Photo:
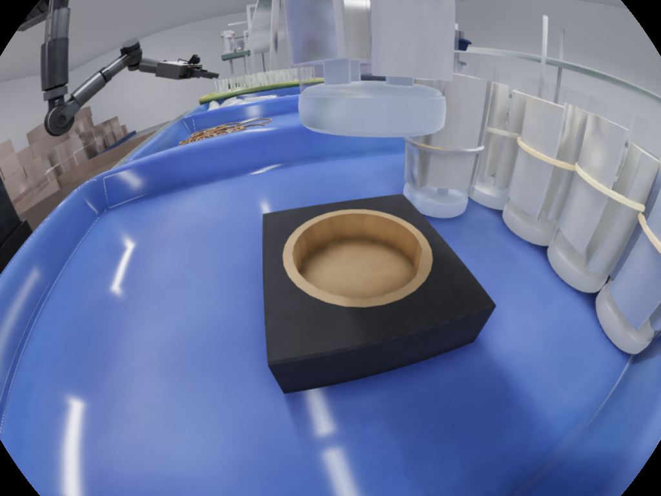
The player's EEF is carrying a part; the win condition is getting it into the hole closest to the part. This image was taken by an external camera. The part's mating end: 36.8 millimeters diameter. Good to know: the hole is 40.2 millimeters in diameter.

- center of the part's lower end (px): (372, 121)
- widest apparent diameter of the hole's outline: 130 px
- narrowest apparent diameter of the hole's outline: 84 px
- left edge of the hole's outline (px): (294, 244)
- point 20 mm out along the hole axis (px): (358, 188)
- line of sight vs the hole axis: 51°
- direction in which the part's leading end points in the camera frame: [0.06, 0.79, 0.62]
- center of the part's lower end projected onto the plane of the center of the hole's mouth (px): (369, 236)
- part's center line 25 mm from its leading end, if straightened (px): (371, 26)

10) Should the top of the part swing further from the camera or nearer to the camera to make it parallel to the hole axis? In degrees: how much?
nearer, 1°

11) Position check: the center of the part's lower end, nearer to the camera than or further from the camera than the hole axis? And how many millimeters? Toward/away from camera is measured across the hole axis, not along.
further, 5.8 mm

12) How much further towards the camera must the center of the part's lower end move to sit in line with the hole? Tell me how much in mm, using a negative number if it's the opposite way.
5.8

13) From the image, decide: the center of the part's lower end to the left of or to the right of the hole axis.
right
